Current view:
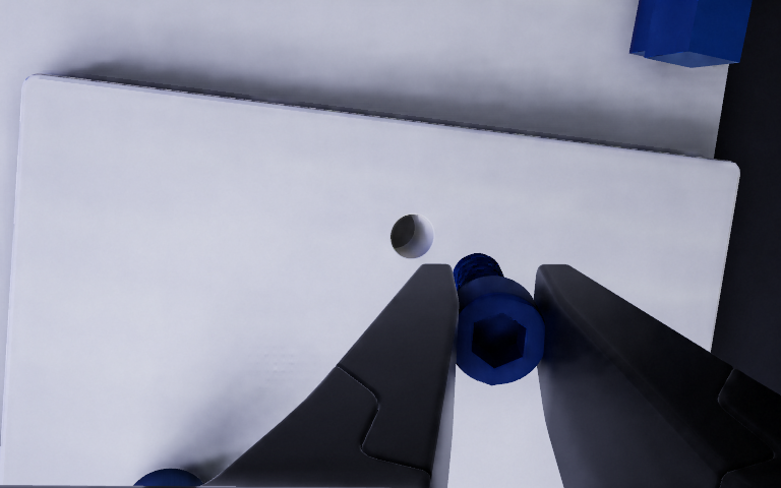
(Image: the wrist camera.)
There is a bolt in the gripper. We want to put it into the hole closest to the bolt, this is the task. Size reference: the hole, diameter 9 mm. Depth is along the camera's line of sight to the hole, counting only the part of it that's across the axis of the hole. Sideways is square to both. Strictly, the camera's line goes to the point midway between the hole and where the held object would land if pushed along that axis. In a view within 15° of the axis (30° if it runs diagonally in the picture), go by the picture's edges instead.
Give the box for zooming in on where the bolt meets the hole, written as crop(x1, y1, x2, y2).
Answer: crop(330, 90, 650, 410)
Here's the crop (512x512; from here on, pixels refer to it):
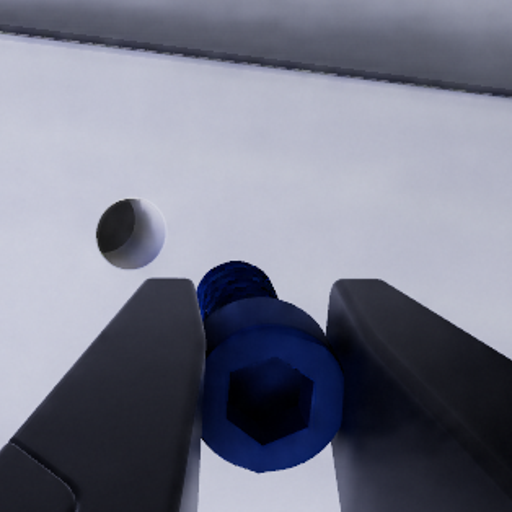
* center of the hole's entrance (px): (131, 234)
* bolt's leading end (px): (234, 297)
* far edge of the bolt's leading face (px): (268, 317)
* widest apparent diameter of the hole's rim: 71 px
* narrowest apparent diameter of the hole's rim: 66 px
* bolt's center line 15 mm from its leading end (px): (250, 345)
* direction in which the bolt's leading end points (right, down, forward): [0.01, -0.25, 0.97]
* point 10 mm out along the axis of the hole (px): (154, 245)
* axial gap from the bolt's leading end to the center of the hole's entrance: 35.4 mm
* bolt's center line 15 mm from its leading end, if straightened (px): (292, 328)
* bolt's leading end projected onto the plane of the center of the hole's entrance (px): (136, 247)

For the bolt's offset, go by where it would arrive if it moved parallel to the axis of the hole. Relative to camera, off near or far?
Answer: Far

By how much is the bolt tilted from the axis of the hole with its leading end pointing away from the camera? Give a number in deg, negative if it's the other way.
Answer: 10

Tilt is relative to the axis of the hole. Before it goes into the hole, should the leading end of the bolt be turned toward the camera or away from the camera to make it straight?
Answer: toward

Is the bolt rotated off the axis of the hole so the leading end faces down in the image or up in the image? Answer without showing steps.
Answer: up

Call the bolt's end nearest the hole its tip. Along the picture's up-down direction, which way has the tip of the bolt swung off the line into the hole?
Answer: Upward
